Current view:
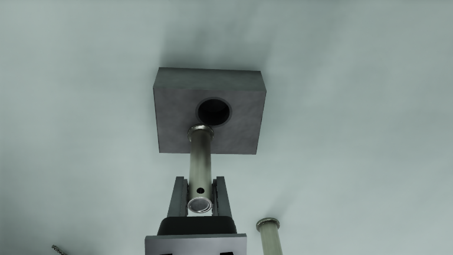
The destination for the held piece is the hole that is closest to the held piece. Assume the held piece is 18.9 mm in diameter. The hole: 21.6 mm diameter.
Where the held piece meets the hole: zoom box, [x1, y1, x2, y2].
[130, 70, 290, 230]
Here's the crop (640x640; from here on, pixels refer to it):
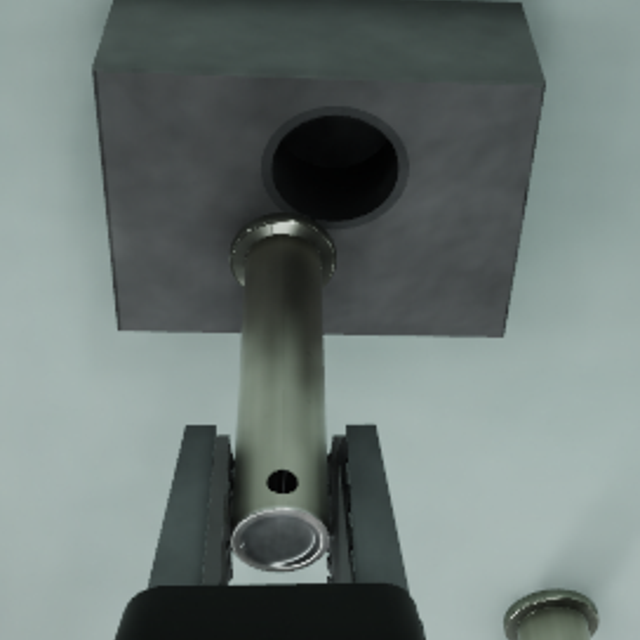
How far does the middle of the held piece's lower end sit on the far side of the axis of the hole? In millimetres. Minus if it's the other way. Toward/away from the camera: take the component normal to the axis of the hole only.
+18.0
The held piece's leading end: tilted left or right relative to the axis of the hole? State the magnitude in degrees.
Left, 1°
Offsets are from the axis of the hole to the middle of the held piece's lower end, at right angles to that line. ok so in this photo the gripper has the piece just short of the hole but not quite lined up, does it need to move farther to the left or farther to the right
farther to the right
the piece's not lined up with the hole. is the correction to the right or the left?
to the right
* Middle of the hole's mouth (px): (335, 170)
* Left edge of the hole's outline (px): (271, 169)
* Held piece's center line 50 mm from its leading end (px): (281, 466)
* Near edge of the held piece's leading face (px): (283, 210)
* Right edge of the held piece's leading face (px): (336, 253)
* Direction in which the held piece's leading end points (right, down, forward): [-0.07, -0.60, 0.80]
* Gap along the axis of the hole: 0.2 mm
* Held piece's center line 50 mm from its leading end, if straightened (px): (274, 468)
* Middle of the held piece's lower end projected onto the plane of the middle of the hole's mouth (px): (283, 253)
